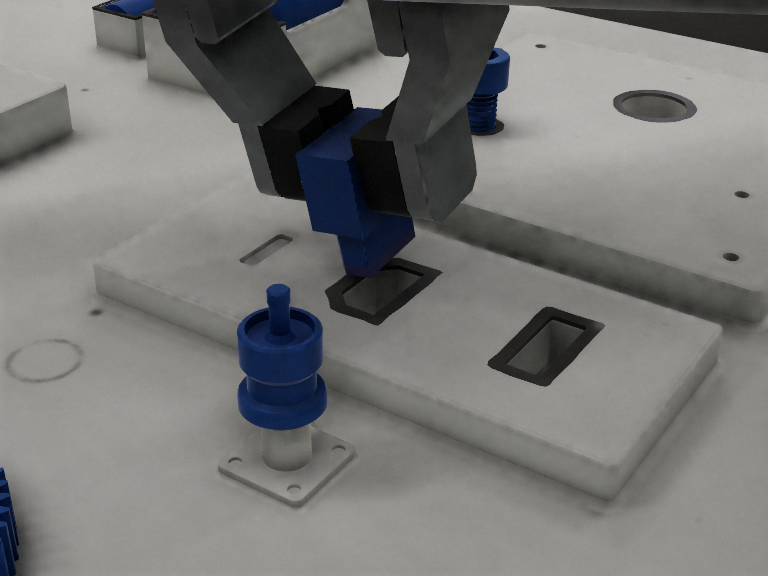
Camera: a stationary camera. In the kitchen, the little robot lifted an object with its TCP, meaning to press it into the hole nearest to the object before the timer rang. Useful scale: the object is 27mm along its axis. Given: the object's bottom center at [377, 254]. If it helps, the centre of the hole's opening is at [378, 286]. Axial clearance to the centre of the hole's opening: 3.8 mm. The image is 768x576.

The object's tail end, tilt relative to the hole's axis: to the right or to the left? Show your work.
Bottom at [377, 254]
20 mm back along its center line: [359, 164]
If it were straight, that would be at [378, 163]
The difference has a component of 19.2 px to the left
At about 5.22 px/mm, that's 19.2 / 5.22 = 3.7 mm
Its tail end leans asin(3.7 / 20) = 11° that way, so its bottom points to the right
Answer: Left
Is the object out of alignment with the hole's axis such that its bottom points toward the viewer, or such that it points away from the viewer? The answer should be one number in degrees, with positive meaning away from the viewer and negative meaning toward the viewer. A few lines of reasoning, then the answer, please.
If it were straight, the object would be seen about 60° from end-on
It's seen about 61° from end-on
Its tail end leans 61 - 60 = 1° away from the viewer, so its bottom points toward the viewer
Answer: -1
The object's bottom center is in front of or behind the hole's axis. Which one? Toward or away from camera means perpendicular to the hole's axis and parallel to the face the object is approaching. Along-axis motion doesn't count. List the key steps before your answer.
Bottom at [377, 254], hole at [378, 286]
Gap along the axis ≈ 3.8 mm
Pushed straight in, it lands at [377, 270]
Its miss has a component of 16.0 px away from the viewer
Scale that way ≈ 2.57 px/mm
Offset = 16.0 / 2.57 = 6.2 mm
Answer: Behind
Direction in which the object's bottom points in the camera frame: [0.17, 0.84, 0.51]
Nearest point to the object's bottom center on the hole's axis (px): [379, 269]
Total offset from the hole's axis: 6.2 mm
